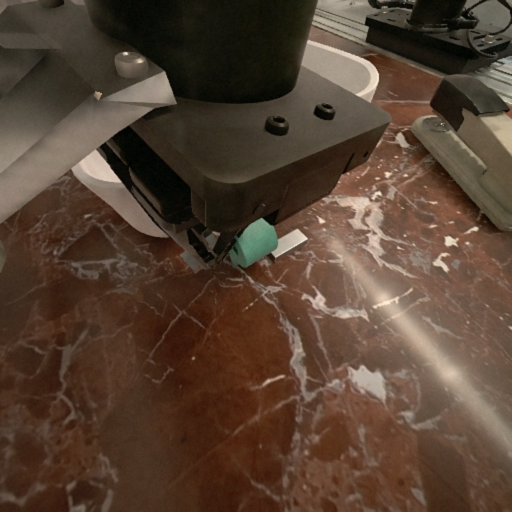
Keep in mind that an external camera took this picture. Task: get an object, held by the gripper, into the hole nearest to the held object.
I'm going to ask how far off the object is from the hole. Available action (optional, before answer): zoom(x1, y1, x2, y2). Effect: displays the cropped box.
zoom(150, 200, 250, 300)
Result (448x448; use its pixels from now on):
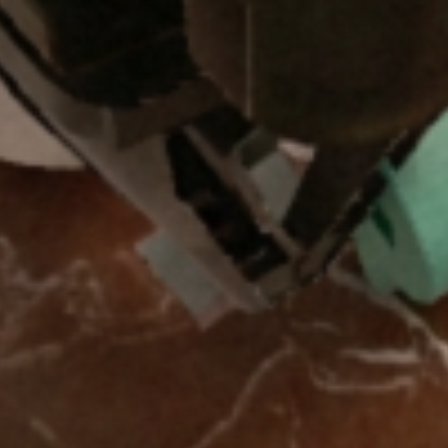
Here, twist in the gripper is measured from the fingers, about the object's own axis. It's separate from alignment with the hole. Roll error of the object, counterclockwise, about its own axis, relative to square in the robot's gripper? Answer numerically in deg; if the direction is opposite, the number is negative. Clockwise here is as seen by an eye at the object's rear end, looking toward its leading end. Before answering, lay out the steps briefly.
Across its leading end, its midline runs from (275, 157) to (334, 221)
Square in the fingers, that would run from (276, 160) to (334, 218)
So it's rolled about 8° clockwise
So: -8
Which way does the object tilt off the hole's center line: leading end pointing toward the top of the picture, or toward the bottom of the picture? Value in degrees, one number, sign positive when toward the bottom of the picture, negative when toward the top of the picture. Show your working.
Leading end at (304, 189)
20 mm back along its center line: (188, 275)
If it were straight, that would be at (176, 259)
The difference has a component of 19.5 px toward the bottom of the picture
At about 7.45 px/mm, that's 19.5 / 7.45 = 2.6 mm
Its rear end leans asin(2.6 / 20) = 7° that way, so its leading end points toward the top of the picture
So: -7
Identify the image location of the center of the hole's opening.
(364, 198)
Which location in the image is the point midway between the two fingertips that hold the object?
(245, 242)
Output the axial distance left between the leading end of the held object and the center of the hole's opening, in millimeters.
6.2 mm
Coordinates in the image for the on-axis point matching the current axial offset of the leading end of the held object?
(326, 219)
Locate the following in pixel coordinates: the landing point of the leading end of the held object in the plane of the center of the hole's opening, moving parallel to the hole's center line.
(342, 168)
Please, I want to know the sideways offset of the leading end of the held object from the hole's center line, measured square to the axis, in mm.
6.0 mm
